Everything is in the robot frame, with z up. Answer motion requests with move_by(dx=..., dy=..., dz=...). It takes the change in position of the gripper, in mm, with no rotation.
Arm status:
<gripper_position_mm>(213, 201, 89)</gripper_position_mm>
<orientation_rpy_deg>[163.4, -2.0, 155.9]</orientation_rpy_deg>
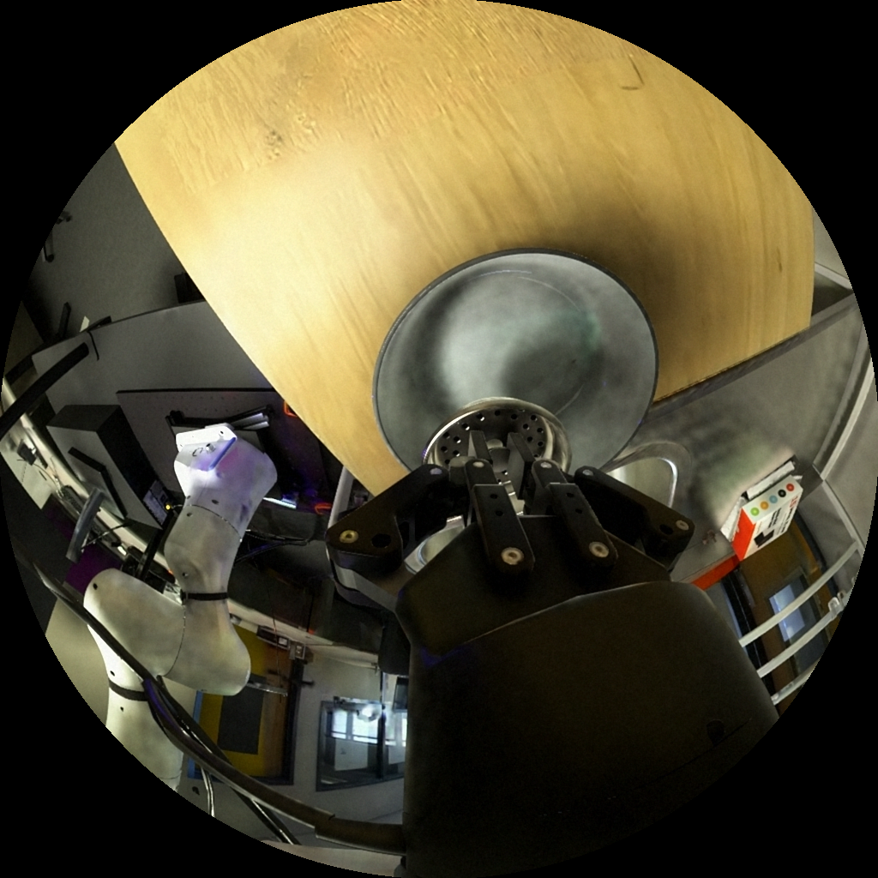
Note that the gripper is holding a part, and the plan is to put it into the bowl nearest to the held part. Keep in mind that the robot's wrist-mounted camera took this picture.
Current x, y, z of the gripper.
(213, 201, 89)

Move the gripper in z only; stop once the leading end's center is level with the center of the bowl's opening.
move_by(dx=0, dy=0, dz=-6)
